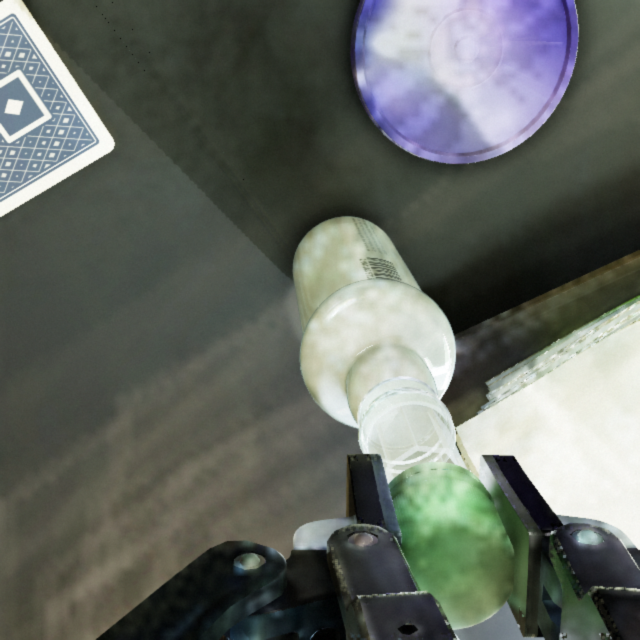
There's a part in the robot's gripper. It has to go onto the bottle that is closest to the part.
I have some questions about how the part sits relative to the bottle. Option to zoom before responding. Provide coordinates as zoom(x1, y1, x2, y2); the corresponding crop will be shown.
zoom(320, 430, 530, 640)
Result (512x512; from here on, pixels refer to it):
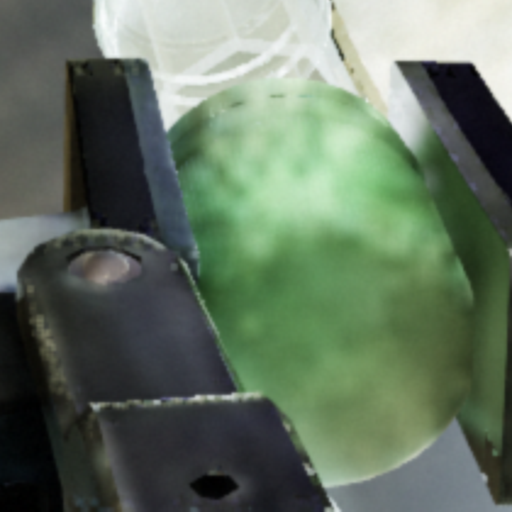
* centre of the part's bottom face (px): (276, 201)
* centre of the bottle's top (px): (254, 128)
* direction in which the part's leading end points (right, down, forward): [-0.02, -0.30, 0.95]
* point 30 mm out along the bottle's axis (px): (334, 347)
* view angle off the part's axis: 33°
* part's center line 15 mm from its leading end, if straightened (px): (318, 314)
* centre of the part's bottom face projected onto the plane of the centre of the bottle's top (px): (251, 130)

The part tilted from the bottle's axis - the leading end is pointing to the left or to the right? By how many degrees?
2° right

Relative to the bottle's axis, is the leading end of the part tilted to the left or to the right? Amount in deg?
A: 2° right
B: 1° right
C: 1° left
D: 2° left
A

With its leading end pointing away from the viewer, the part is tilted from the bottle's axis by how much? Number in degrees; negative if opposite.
6

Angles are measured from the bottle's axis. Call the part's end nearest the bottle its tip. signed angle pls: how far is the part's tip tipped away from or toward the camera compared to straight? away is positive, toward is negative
+6°
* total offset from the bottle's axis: 0.4 mm
